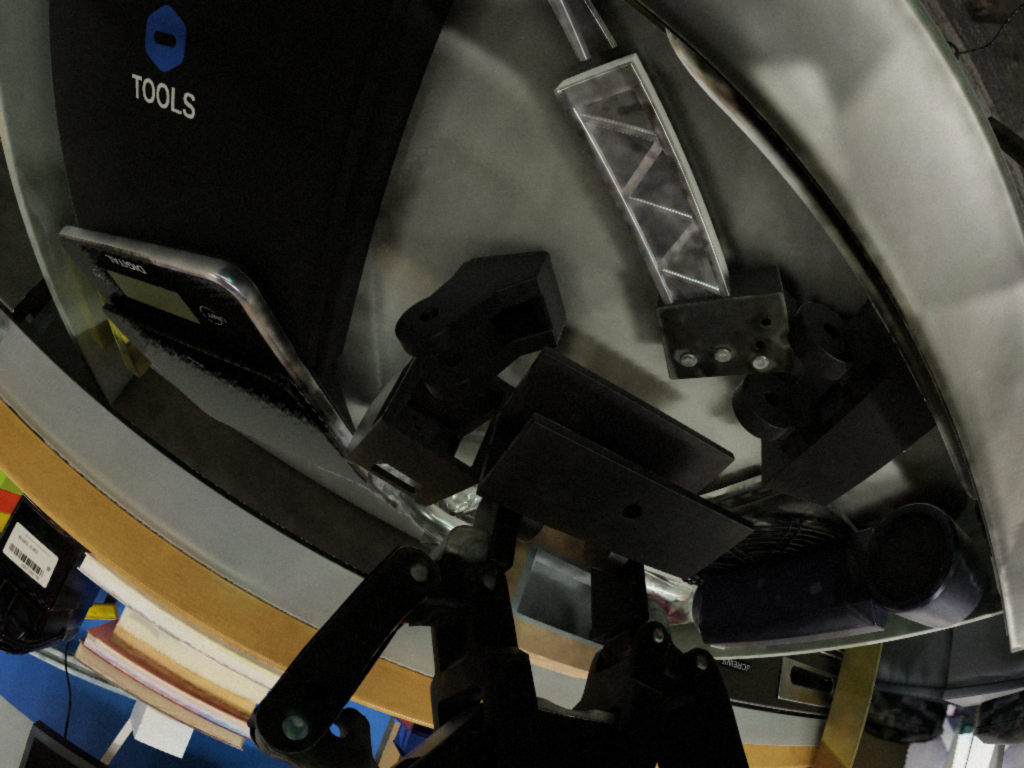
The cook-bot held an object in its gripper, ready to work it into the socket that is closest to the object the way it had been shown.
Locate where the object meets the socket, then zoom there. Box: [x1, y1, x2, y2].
[350, 320, 760, 730]
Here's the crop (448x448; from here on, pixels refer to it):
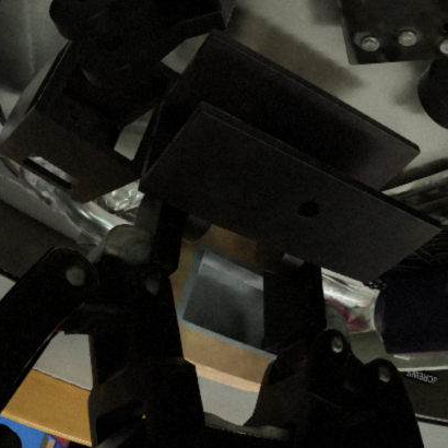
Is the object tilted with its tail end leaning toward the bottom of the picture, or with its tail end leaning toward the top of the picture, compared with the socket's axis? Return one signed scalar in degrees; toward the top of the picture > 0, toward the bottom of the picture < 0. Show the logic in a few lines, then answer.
Leading end at (220, 241)
50 mm back along its center line: (321, 151)
If it were straight, that would be at (336, 207)
The difference has a component of 60.6 px toward the top of the picture
At about 3.85 px/mm, that's 60.6 / 3.85 = 15.7 mm
Its tail end leans asin(15.7 / 50) = 18° that way, so its leading end points toward the bottom of the picture
Answer: 18
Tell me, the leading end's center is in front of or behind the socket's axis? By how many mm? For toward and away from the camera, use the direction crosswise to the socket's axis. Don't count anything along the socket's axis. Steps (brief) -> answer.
Leading end at (220, 241), socket at (244, 306)
Gap along the axis ≈ 9.0 mm
Pushed straight in, it lands at (205, 245)
Its miss has a component of 29.4 px toward the viewer
Scale that way ≈ 2.4 px/mm
Offset = 29.4 / 2.4 = 12.2 mm
Answer: in front, 12.2 mm
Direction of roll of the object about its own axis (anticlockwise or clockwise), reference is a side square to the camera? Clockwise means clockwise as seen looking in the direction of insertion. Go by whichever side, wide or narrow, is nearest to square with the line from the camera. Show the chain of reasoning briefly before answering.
Across its leading end, its midline runs from (164, 217) to (272, 261)
Square to the camera, that would run from (179, 193) to (262, 288)
So it's rolled about 35° anticlockwise
Answer: anticlockwise
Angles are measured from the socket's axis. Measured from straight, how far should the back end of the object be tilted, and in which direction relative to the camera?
3°, toward the camera
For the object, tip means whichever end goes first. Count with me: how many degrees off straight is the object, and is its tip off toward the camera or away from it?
3 degrees, toward the camera.
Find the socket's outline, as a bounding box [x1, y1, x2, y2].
[182, 248, 297, 357]
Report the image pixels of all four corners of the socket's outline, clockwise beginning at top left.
(204, 248), (297, 293), (281, 357), (182, 319)
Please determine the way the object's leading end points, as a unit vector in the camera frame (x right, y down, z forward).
[-0.47, 0.67, 0.57]
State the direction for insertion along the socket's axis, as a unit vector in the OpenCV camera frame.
[-0.51, 0.41, 0.76]
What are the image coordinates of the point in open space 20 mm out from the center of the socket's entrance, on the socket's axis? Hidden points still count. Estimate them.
(283, 302)
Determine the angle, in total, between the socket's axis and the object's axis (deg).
19 degrees
